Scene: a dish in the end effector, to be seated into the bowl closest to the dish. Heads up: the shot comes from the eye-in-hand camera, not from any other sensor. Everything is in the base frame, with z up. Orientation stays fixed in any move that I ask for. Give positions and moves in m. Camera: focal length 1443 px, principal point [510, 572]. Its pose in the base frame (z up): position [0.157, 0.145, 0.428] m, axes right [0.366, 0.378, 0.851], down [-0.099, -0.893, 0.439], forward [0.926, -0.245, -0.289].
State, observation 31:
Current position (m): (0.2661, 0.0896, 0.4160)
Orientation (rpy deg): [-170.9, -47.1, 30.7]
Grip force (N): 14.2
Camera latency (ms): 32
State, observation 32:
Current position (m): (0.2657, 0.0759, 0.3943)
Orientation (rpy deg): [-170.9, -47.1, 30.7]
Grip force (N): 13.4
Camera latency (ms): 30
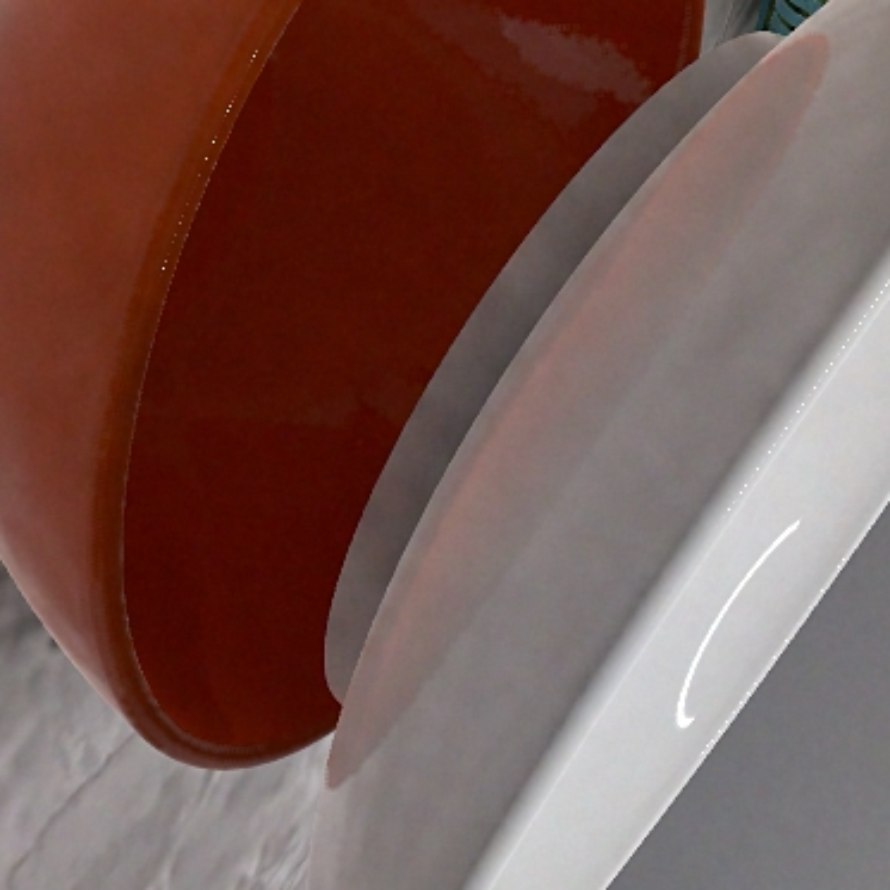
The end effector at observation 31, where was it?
(0.2661, 0.0896, 0.4160)
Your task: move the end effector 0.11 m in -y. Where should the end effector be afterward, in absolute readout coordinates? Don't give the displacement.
(0.2657, -0.0341, 0.3943)
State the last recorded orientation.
[-170.9, -47.1, 30.7]
